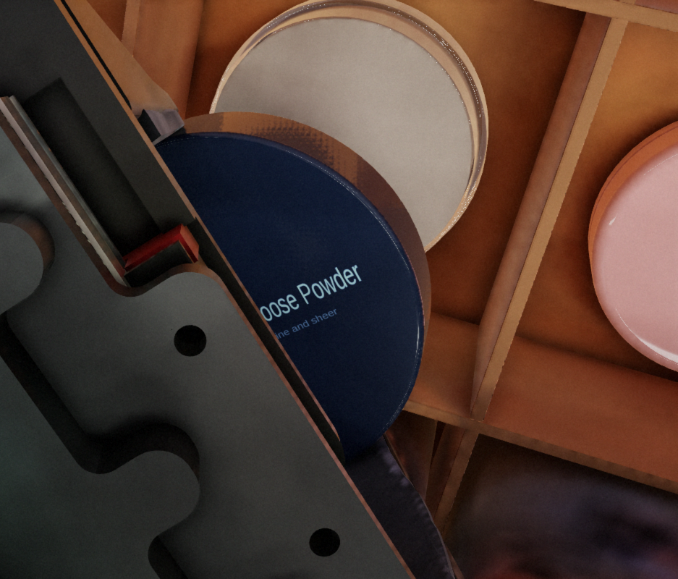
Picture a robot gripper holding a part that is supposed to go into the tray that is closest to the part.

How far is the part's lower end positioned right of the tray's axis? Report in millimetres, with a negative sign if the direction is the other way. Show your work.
Leading end at (247, 289), tray at (319, 181)
Gap along the axis ≈ 22.7 mm
Pushed straight in, it lands at (276, 243)
Its miss has a component of 40.8 px left
Scale that way ≈ 5.08 px/mm
Offset = 40.8 / 5.08 = 8.0 mm
Answer: -8.0
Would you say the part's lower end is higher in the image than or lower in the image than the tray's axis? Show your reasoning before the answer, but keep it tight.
Leading end at (247, 289), tray at (319, 181)
Gap along the axis ≈ 22.7 mm
Pushed straight in, it lands at (276, 243)
Its miss has a component of 66.1 px down in the image
Scale that way ≈ 4.87 px/mm
Offset = 66.1 / 4.87 = 13.6 mm
Answer: Lower
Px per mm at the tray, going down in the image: 5.0
